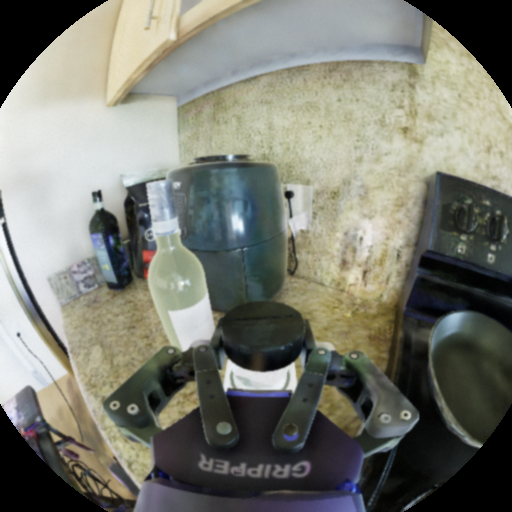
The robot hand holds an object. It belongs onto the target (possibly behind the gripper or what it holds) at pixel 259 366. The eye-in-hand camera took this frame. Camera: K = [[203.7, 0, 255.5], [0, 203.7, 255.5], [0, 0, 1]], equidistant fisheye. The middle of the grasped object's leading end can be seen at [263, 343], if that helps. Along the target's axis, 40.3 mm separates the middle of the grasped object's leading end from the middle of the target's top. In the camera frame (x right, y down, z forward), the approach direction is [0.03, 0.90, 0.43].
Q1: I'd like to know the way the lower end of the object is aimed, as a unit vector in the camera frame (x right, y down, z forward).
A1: [0.02, 0.96, 0.30]
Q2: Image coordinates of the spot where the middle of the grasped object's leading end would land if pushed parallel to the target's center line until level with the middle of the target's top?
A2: [263, 372]
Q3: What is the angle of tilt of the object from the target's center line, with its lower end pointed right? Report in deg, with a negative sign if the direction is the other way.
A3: 0.0
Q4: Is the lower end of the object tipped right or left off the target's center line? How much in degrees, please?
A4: 0.0°
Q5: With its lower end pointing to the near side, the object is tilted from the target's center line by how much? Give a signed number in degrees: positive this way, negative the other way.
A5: 8.6
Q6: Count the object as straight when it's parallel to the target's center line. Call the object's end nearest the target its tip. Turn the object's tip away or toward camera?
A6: away
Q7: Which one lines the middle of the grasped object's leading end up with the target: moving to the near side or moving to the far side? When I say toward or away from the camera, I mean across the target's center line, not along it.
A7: Far side
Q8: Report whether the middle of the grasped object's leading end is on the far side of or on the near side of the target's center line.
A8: Near side
